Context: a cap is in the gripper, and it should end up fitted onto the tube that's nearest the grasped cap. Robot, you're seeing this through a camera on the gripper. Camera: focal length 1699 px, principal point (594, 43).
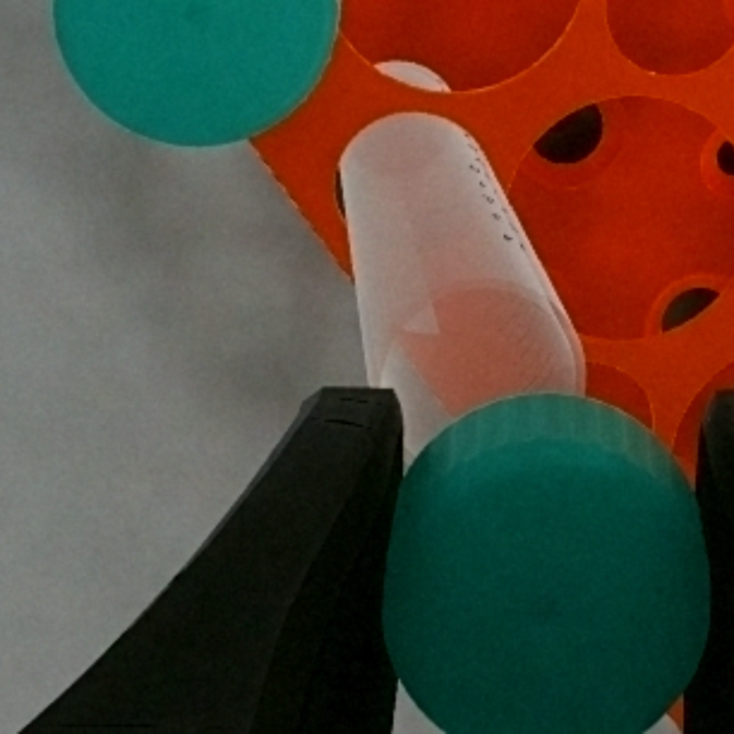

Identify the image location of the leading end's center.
(545, 548)
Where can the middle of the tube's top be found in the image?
(479, 383)
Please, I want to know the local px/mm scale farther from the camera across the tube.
12.2
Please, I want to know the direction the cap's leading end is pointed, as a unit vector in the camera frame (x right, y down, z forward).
[-0.04, -0.04, 1.00]
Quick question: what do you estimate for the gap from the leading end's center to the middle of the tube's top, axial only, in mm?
20.1 mm
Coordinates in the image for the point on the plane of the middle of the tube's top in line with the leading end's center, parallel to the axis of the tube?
(509, 430)
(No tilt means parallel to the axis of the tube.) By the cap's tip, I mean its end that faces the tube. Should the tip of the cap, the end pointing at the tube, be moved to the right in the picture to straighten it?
No
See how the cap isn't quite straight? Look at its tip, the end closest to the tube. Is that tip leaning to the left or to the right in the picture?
Right
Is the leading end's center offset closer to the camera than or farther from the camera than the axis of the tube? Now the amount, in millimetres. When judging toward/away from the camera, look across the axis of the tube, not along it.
Farther, 4.4 mm
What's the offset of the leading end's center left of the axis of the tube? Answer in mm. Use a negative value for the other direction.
-1.2
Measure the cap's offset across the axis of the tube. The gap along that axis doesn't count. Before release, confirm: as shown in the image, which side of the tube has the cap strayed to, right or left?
Right
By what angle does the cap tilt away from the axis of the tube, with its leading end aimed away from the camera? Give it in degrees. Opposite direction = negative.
9
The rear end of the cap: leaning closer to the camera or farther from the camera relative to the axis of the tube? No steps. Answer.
Closer
